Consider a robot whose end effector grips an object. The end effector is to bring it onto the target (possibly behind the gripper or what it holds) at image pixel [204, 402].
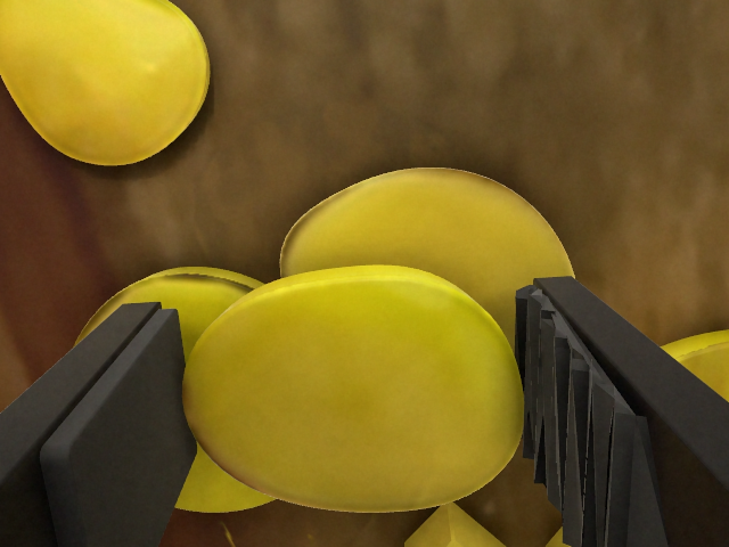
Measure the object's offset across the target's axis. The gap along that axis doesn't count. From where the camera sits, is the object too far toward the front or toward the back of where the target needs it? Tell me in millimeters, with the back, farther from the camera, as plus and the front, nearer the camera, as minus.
-21.1 mm
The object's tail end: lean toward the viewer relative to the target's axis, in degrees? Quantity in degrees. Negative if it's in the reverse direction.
0
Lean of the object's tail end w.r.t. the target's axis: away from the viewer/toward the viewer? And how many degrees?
0°
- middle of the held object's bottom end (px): (354, 375)
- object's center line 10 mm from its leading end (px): (355, 401)
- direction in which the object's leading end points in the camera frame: [-0.03, -0.28, 0.96]
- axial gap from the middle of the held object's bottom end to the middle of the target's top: 20.0 mm
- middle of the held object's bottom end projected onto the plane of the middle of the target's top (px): (351, 335)
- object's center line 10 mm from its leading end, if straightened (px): (355, 401)
